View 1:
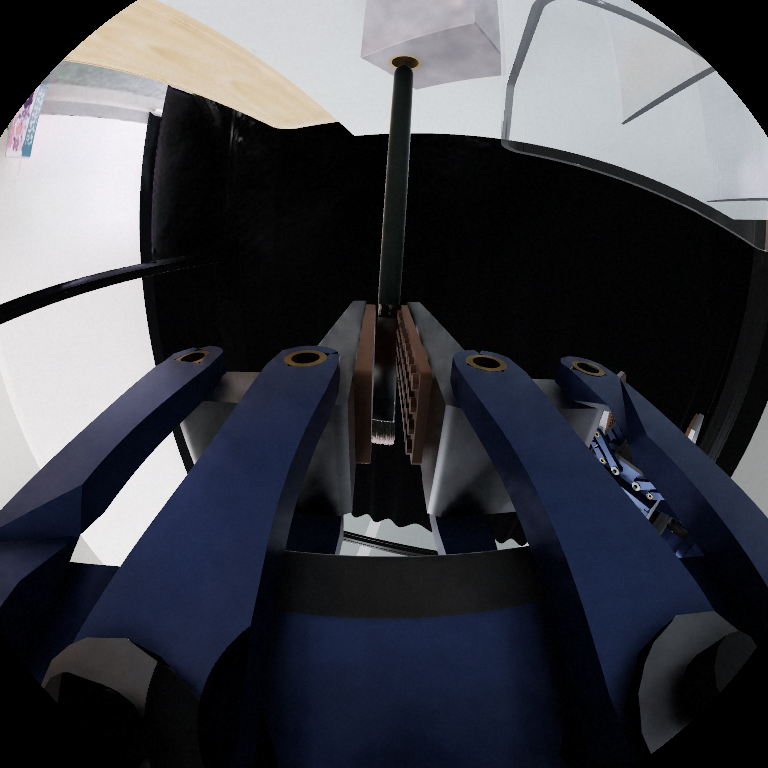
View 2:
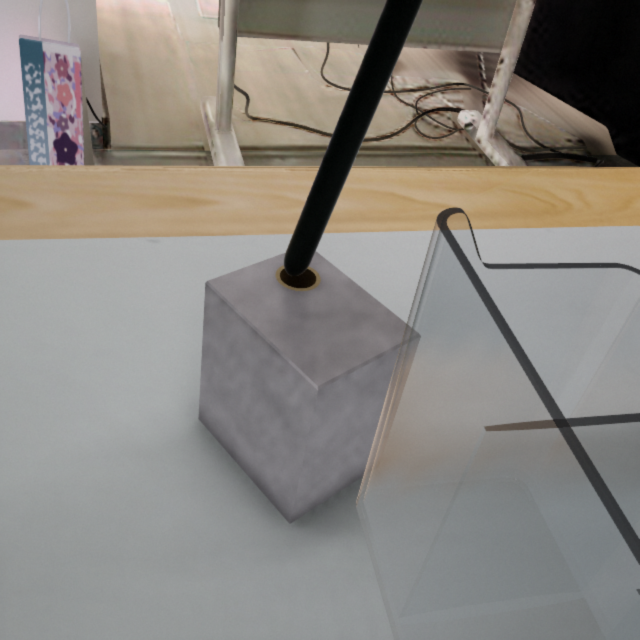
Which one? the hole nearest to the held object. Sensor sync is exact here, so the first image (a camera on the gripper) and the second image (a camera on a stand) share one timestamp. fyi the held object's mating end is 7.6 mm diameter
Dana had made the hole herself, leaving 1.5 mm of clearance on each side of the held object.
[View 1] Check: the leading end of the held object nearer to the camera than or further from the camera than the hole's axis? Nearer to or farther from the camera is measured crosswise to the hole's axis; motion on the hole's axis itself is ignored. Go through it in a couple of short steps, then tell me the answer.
View 1: leading end at (404, 65), hole at (405, 62)
View 2: leading end at (291, 274), hole at (298, 276)
Let g be the gap along the axis, d the offset away from view 1's camera, and s the offset to the right in view 1
s ≈ -0.3 mm
In view 1 it looks 1.5 mm out along the axis: 0.83 g + 0.56 d = 1.5
In view 2 it looks -2.1 mm across the axis (right is positive): -0.99 d + 0.11 s = -2.1
Solving: g = 0.4 mm, d = 2.1 mm
Final answer: Further

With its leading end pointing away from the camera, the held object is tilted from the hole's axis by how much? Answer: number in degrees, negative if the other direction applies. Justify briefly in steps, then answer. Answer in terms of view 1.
If it were straight, the held object would be seen about 57° from end-on
It's seen about 45° from end-on
Its rear end leans 57 - 45 = 12° nearer to the camera, so its leading end points further from the camera
Final answer: 12

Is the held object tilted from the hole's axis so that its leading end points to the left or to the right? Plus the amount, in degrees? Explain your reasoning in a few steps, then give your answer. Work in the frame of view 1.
Leading end at (404, 65)
50 mm back along its center line: (398, 161)
If it were straight, that would be at (399, 171)
The difference has a component of 1.4 px to the left
At about 2.79 px/mm, that's 1.4 / 2.79 = 0.5 mm
Its rear end leans asin(0.5 / 50) = 1° that way, so its leading end points to the right
Final answer: Right, 1°
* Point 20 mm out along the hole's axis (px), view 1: (403, 101)
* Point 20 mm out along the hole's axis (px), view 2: (307, 217)
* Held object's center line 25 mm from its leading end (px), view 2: (321, 201)
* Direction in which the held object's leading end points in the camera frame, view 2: [-0.34, 0.73, 0.59]
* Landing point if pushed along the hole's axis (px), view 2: (290, 275)
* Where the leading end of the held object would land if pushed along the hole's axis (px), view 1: (404, 65)
